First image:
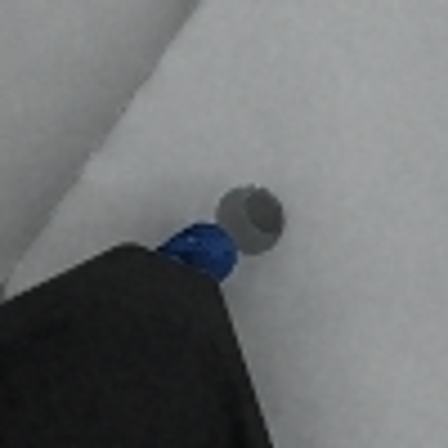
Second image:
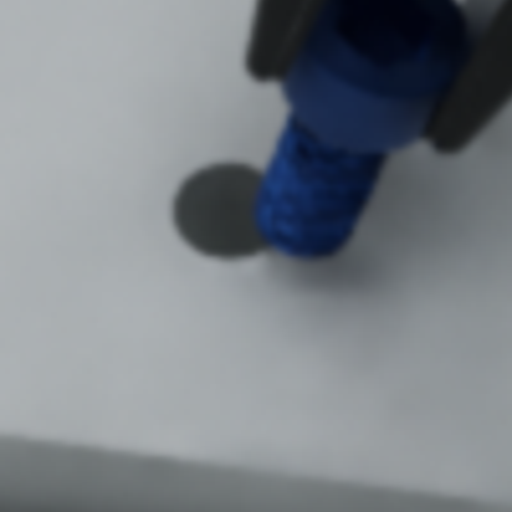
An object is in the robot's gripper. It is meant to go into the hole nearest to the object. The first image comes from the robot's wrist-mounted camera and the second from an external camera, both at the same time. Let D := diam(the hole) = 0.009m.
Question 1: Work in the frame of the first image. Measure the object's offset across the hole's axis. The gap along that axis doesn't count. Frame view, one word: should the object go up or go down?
up
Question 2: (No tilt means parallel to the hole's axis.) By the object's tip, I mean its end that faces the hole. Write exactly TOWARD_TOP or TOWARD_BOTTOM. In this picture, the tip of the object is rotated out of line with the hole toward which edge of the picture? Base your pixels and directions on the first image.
TOWARD_TOP
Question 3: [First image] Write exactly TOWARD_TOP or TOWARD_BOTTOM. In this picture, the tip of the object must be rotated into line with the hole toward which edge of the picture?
TOWARD_BOTTOM
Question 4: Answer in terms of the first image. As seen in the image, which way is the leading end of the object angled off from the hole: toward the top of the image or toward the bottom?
top
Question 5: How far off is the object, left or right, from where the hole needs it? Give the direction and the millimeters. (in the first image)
5 mm left
